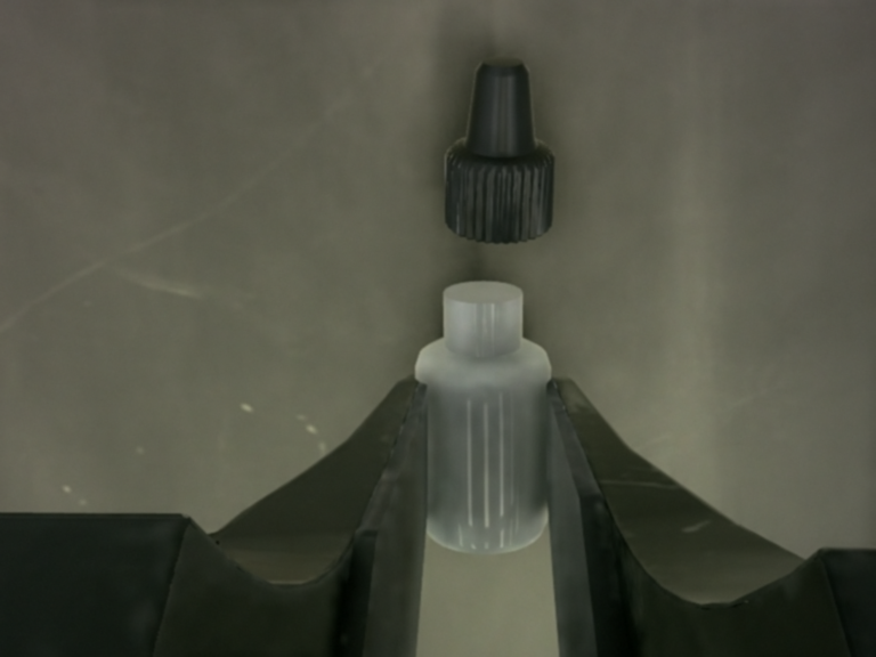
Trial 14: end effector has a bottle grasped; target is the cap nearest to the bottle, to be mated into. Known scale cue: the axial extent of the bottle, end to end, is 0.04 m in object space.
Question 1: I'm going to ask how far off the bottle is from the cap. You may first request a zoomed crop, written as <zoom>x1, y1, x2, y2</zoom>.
<zoom>310, 160, 730, 580</zoom>
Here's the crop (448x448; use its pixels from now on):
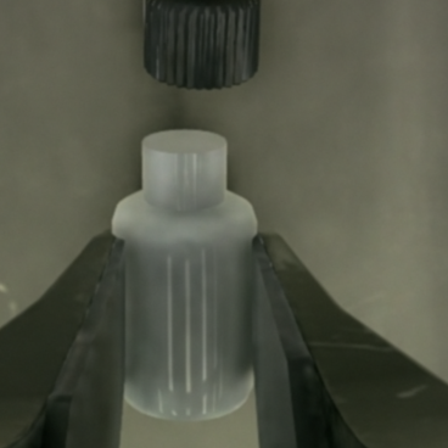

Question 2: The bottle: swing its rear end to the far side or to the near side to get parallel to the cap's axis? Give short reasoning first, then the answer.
Leading end at (184, 141)
30 mm back along its center line: (184, 332)
If it were straight, that would be at (180, 310)
The difference has a component of 25.4 px to the near side
At about 4.13 px/mm, that's 25.4 / 4.13 = 6.2 mm
Its rear end leans asin(6.2 / 30) = 12° that way, so its leading end points to the far side
Final answer: far side

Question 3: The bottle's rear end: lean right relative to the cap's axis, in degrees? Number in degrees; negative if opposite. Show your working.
Leading end at (184, 141)
30 mm back along its center line: (184, 332)
If it were straight, that would be at (180, 310)
The difference has a component of 4.7 px right
At about 6.54 px/mm, that's 4.7 / 6.54 = 0.7 mm
Its rear end leans asin(0.7 / 30) = 1° that way, so its leading end points left
Final answer: 1

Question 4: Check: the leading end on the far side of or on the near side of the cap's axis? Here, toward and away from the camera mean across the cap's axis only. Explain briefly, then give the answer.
Leading end at (184, 141), cap at (200, 68)
Gap along the axis ≈ 10.0 mm
Pushed straight in, it lands at (185, 76)
Its miss has a component of 9.0 px to the near side
Scale that way ≈ 3.06 px/mm
Offset = 9.0 / 3.06 = 2.9 mm
Final answer: near side

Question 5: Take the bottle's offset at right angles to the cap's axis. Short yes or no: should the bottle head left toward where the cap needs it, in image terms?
No

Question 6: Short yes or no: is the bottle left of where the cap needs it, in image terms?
Yes

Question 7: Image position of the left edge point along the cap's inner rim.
(153, 67)

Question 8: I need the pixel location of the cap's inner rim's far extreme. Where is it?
(200, 49)

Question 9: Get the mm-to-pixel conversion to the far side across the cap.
3.0

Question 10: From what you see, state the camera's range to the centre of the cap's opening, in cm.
13.9 cm

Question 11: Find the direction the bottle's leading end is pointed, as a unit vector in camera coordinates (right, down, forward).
[-0.01, -0.95, -0.32]

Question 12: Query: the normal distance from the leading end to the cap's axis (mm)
3.5 mm

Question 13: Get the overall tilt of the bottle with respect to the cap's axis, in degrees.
12°
